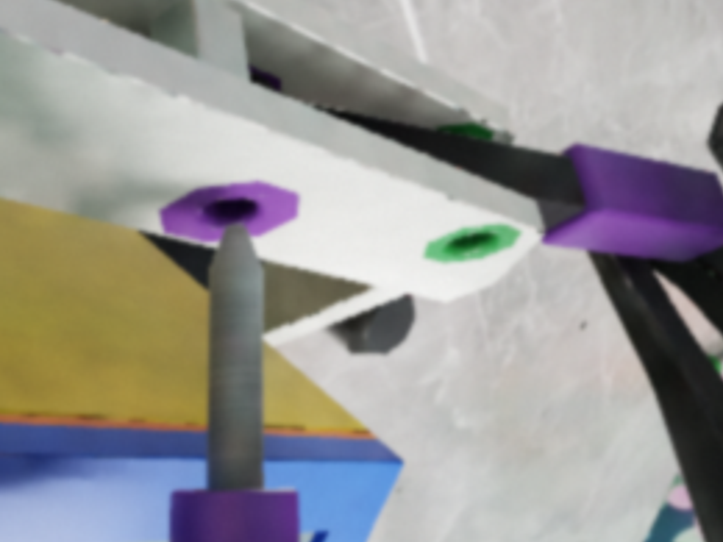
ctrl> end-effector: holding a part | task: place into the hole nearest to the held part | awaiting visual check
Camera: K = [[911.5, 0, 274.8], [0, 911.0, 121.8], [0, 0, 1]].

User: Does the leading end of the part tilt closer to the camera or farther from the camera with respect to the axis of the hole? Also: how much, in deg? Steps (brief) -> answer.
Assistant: If it were straight, the part would be seen about 67° from end-on
It's seen about 76° from end-on
Its back end leans 76 - 67 = 9° farther from the camera, so its leading end points closer to the camera
Answer: Closer, 9°
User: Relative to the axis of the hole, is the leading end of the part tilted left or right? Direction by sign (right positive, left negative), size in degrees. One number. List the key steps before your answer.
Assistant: Leading end at (236, 226)
30 mm back along its center line: (235, 508)
If it were straight, that would be at (270, 503)
The difference has a component of 36.7 px left
At about 9.89 px/mm, that's 36.7 / 9.89 = 3.7 mm
Its back end leans asin(3.7 / 30) = 7° that way, so its leading end points right
Answer: +7
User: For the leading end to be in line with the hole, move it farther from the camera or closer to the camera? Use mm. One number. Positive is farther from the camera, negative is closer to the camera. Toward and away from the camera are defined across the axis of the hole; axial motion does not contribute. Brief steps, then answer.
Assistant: Leading end at (236, 226), hole at (230, 213)
Gap along the axis ≈ 4.1 mm
Pushed straight in, it lands at (232, 194)
Its miss has a component of 19.1 px closer to the camera
Scale that way ≈ 3.4 px/mm
Offset = 19.1 / 3.4 = 5.6 mm
Answer: +5.6
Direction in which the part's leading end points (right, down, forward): [-0.01, -0.93, 0.36]
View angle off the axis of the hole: 67°
